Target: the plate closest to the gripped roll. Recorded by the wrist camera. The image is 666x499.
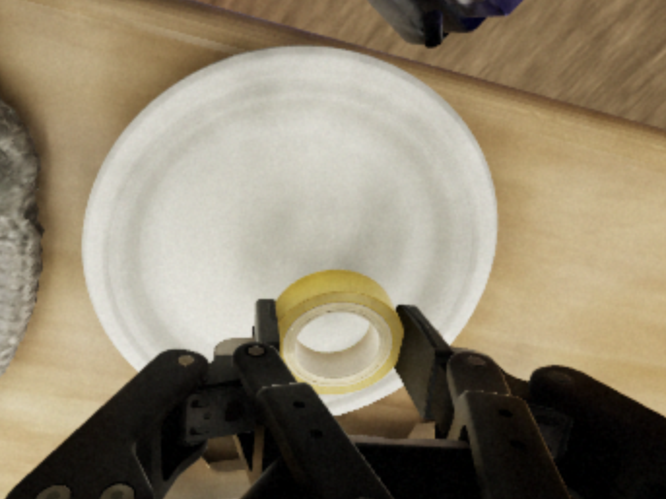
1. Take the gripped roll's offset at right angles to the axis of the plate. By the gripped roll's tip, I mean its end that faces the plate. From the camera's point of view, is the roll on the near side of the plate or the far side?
The far side.
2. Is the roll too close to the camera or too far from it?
Too far
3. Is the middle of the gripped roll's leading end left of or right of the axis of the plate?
right
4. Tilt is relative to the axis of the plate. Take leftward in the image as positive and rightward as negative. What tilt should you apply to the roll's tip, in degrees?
4°
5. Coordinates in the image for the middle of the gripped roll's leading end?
(330, 321)
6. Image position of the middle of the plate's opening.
(290, 277)
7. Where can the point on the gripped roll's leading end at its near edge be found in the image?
(315, 271)
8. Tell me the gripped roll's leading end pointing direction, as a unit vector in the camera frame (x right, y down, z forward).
[0.03, -0.50, 0.86]
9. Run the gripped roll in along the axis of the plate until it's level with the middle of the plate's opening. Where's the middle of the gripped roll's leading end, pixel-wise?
(325, 307)
